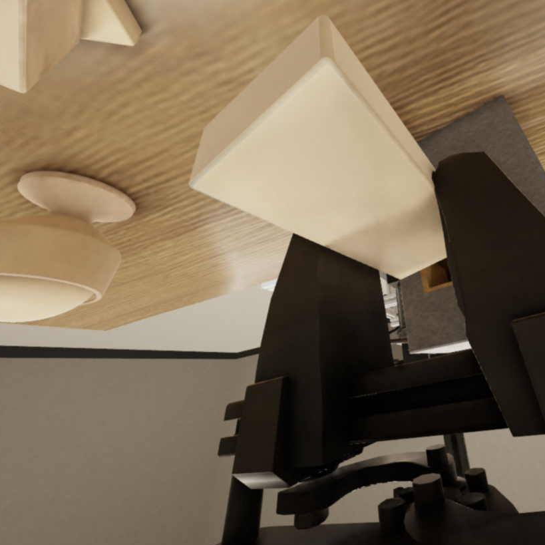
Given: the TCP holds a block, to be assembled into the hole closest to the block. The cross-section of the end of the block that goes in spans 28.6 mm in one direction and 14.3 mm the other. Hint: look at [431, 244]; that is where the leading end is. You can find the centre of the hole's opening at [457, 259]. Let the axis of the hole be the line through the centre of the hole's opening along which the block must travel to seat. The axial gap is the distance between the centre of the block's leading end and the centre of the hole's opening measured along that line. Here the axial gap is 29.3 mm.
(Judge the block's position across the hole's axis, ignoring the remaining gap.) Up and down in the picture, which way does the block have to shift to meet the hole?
Up
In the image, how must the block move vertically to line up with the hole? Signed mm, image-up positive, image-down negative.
+3.7 mm
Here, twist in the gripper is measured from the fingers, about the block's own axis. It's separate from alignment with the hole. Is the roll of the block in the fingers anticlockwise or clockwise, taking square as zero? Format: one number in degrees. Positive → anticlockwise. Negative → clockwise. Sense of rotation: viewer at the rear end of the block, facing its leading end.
7
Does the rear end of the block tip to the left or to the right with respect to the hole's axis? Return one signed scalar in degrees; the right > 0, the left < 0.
0
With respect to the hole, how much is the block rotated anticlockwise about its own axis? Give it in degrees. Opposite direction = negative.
8
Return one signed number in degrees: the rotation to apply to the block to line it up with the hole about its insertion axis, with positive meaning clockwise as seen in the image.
8
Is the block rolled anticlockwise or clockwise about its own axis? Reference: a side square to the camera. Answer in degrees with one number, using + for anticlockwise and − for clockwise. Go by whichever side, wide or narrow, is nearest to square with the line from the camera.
-27
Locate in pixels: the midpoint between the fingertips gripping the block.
[395, 207]
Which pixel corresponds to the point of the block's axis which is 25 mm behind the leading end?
[390, 211]
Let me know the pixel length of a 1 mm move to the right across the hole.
2.2
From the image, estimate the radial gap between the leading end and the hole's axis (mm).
3.9
